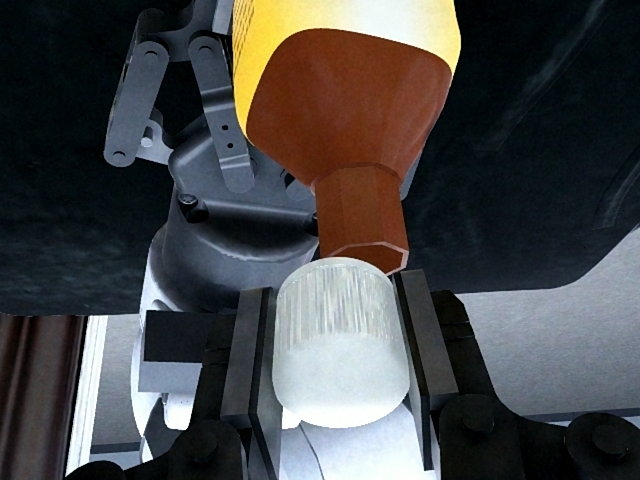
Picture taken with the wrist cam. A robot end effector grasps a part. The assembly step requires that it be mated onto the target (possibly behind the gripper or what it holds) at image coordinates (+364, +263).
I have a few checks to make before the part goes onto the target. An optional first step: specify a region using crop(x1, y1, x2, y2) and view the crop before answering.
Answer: crop(220, 210, 460, 450)
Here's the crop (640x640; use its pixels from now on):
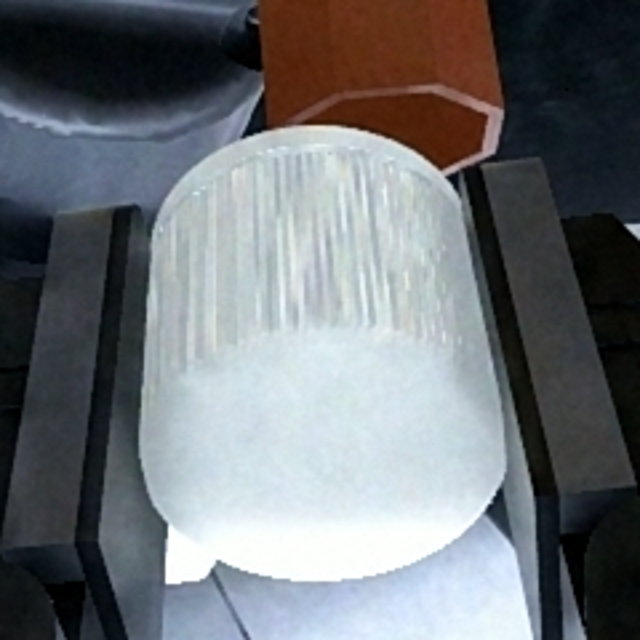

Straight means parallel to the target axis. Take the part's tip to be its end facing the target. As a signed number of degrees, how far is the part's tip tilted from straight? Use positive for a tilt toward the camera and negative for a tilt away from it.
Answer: -27°

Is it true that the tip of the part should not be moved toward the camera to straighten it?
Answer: No

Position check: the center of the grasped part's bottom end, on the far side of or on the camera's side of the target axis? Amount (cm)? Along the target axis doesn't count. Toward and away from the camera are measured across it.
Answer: 0.07 cm to the camera's side
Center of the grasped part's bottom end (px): (310, 253)
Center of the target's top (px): (384, 142)
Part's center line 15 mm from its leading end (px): (319, 372)
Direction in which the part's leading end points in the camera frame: [-0.02, -0.57, 0.82]
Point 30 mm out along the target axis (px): (420, 459)
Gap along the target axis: 1.07 cm
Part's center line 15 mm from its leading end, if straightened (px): (325, 415)
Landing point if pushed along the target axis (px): (301, 147)
